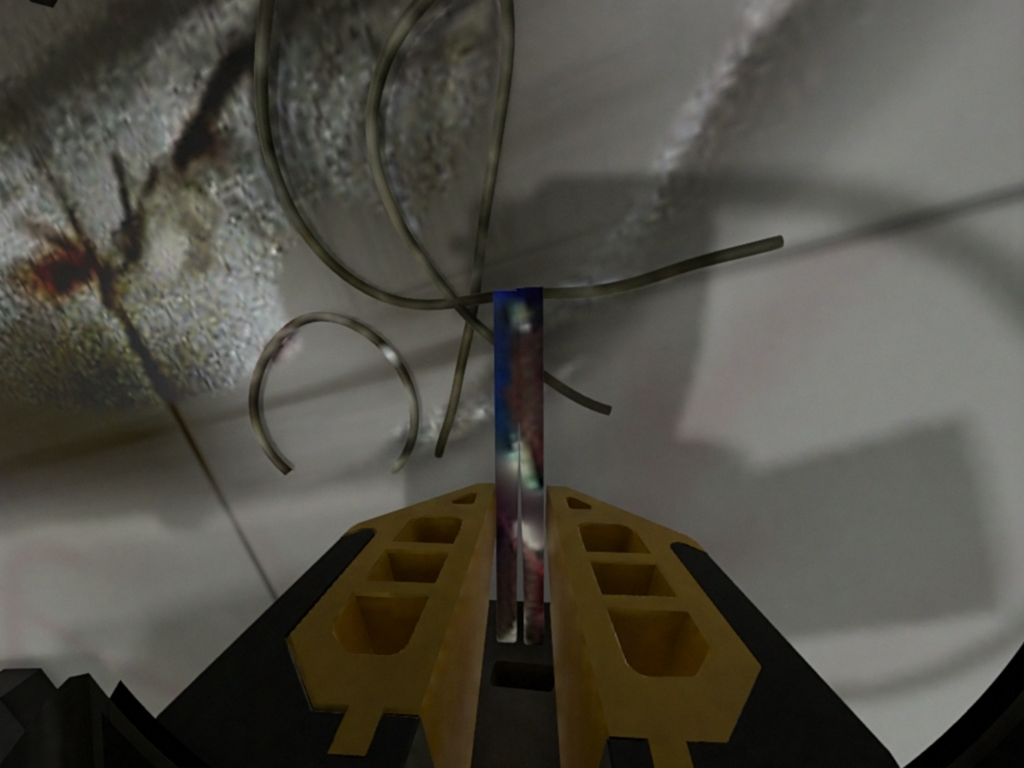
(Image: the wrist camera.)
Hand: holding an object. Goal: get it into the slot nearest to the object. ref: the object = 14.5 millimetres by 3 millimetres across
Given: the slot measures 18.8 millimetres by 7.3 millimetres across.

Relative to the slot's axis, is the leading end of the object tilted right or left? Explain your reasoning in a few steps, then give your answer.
Leading end at [520, 639]
50 mm back along its center line: [519, 500]
If it were straight, that would be at [493, 499]
The difference has a component of 25.1 px right
At about 3.72 px/mm, that's 25.1 / 3.72 = 6.7 mm
Its rear end leans asin(6.7 / 50) = 8° that way, so its leading end points left
Answer: Left
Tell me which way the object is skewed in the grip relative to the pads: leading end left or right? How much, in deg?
Right, 1°
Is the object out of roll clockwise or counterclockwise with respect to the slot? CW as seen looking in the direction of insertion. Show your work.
Across its leading end, its midline runs from [497, 639] to [544, 640]
Matched to the slot, that would run from [497, 635] to [543, 644]
So it's rolled about 9° counterclockwise
Answer: Counterclockwise
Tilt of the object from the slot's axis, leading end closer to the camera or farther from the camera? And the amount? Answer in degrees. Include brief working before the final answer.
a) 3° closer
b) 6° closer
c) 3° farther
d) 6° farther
If it were straight, the object would be seen about 40° from end-on
It's seen about 37° from end-on
Its rear end leans 40 - 37 = 3° closer to the camera, so its leading end points farther from the camera
Answer: c
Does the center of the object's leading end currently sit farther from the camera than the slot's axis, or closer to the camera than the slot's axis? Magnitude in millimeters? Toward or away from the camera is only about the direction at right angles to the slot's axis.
Farther, 7.9 mm
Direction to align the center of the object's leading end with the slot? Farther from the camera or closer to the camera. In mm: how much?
Closer, 7.9 mm
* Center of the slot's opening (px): [522, 675]
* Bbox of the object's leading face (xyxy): [496, 634, 544, 645]
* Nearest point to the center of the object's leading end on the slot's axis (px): [520, 666]
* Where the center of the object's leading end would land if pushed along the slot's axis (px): [522, 648]
